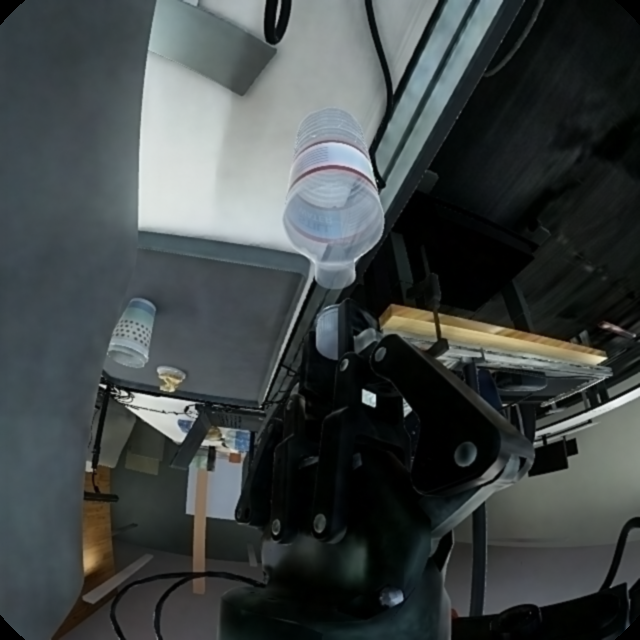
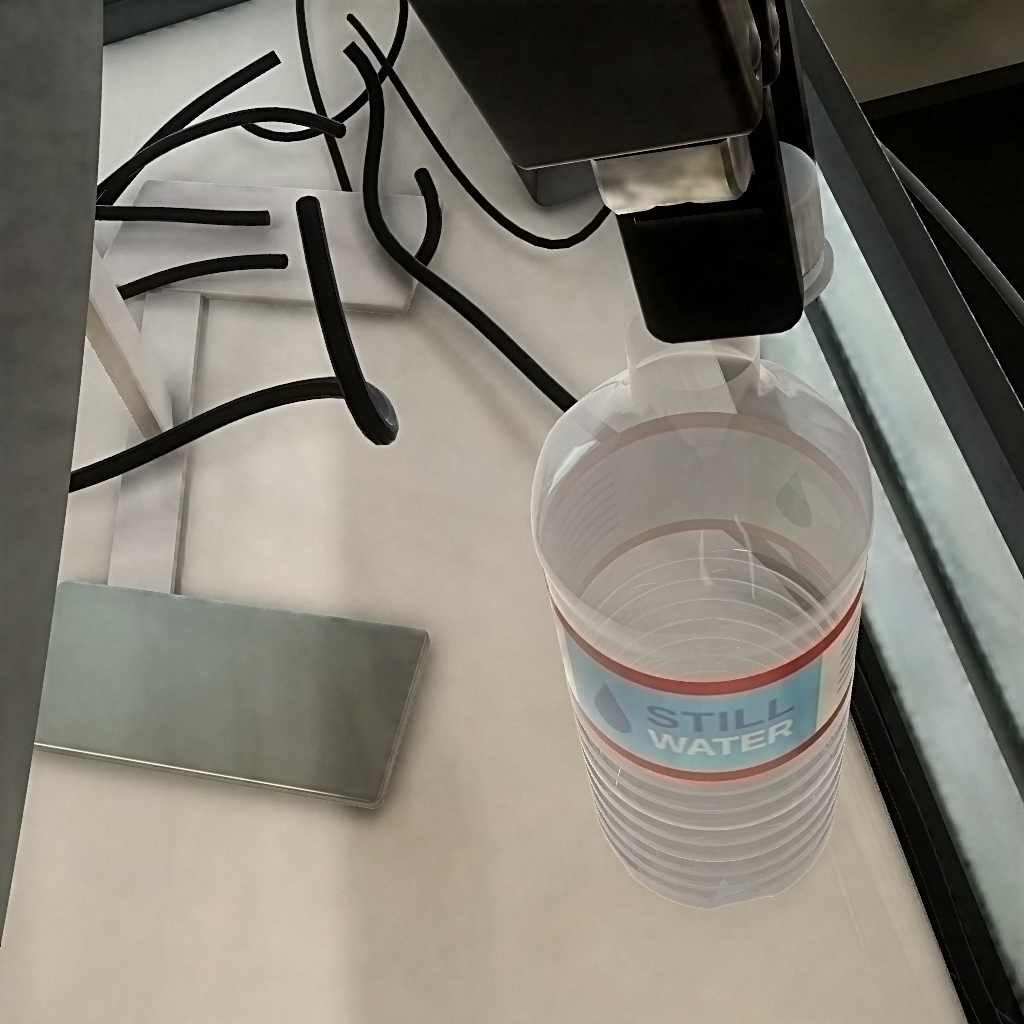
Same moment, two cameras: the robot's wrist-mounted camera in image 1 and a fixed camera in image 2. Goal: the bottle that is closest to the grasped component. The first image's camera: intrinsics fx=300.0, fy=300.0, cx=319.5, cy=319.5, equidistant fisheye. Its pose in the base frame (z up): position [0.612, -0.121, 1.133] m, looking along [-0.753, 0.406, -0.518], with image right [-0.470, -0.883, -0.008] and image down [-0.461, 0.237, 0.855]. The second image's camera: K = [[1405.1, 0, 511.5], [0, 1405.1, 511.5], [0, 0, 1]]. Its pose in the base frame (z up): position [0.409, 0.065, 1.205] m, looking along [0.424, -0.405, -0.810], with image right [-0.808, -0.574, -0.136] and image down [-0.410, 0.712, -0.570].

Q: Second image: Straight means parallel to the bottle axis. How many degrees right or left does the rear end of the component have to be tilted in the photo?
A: 7° right.

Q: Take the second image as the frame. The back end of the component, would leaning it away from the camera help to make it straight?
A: No

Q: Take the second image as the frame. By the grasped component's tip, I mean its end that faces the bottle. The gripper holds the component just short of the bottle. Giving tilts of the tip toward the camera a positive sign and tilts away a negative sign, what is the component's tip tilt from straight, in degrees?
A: +12°

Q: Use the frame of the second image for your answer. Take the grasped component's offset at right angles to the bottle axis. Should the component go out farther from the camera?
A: Yes

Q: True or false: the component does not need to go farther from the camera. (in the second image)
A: False
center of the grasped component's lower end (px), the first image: x=340, y=322
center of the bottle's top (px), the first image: x=334, y=260
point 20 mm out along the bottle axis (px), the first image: x=335, y=288
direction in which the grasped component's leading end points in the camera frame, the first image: [0.01, -0.71, 0.70]
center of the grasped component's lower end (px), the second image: x=740, y=276
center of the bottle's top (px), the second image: x=694, y=385
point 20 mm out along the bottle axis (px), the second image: x=690, y=306
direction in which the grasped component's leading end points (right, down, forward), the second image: [0.24, 0.72, 0.66]
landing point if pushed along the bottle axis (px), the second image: x=741, y=420
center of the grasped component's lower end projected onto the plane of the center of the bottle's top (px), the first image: x=338, y=273

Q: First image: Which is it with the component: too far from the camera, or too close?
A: Too far from the camera, 11 mm.

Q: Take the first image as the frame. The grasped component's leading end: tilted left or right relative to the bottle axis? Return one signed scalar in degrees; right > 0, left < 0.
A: -1

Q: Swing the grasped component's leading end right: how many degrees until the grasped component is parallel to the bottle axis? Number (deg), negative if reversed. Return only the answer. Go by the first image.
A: 1
